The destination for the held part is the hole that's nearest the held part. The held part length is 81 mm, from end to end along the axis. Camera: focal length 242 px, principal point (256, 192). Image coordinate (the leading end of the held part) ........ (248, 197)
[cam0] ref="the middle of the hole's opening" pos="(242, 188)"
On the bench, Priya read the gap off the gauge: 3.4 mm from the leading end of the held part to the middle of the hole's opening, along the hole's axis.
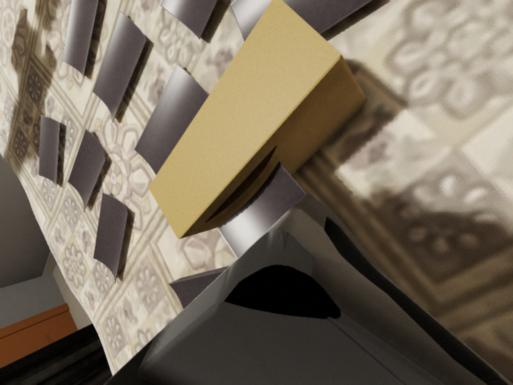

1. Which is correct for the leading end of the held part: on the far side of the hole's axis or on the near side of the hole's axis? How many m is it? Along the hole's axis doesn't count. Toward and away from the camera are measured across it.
Far side, 0.0064 m
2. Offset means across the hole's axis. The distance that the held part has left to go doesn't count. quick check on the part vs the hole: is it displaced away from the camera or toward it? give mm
away from the camera, 6.4 mm
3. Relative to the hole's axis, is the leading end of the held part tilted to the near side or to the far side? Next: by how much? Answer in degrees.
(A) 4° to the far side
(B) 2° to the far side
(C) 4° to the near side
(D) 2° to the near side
B
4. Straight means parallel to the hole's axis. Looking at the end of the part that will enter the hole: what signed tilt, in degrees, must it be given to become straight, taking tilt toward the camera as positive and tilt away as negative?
2°
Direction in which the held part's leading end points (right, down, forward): [-0.58, -0.75, 0.32]
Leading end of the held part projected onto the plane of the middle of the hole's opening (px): (244, 192)
